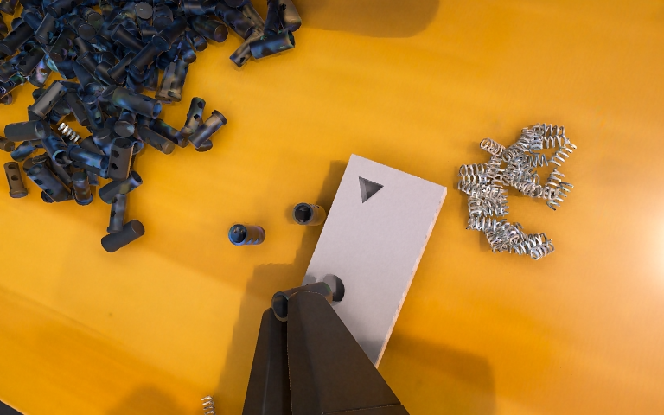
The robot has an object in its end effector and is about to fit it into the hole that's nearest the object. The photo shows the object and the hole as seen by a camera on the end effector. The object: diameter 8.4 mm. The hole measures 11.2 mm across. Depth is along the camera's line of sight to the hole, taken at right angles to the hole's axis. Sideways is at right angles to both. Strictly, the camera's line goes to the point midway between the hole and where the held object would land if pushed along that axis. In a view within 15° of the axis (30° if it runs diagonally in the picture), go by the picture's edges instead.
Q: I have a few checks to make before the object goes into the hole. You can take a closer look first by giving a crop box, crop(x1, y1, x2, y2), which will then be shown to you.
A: crop(260, 210, 400, 350)
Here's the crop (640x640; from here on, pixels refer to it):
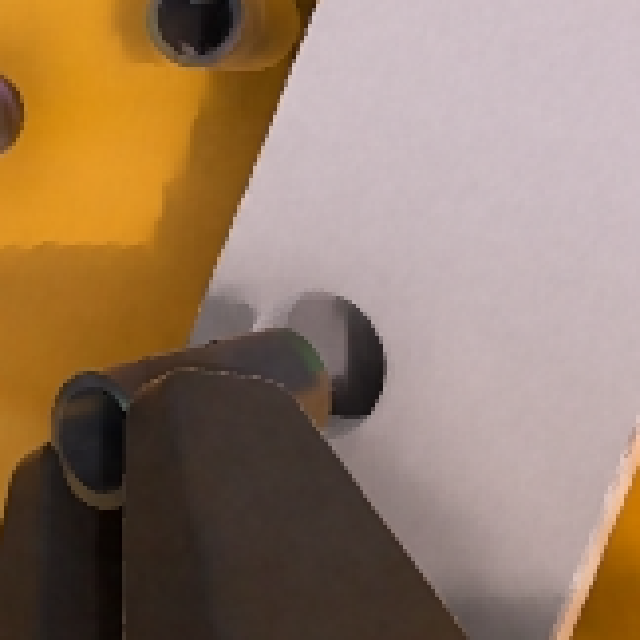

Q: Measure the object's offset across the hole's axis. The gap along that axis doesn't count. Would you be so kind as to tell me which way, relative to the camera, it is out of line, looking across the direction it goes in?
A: Toward the camera

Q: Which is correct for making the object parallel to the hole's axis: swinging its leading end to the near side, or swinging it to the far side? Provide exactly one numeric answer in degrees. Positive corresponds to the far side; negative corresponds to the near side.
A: 24
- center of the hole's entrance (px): (314, 365)
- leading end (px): (286, 387)
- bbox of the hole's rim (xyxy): [243, 290, 386, 439]
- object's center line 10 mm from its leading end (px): (186, 415)
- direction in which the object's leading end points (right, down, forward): [0.63, -0.03, 0.77]
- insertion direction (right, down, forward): [0.26, 0.05, 0.97]
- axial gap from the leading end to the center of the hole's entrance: 0.0157 m
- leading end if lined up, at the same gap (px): (254, 395)
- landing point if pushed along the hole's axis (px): (343, 357)
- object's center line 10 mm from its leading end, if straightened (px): (243, 409)
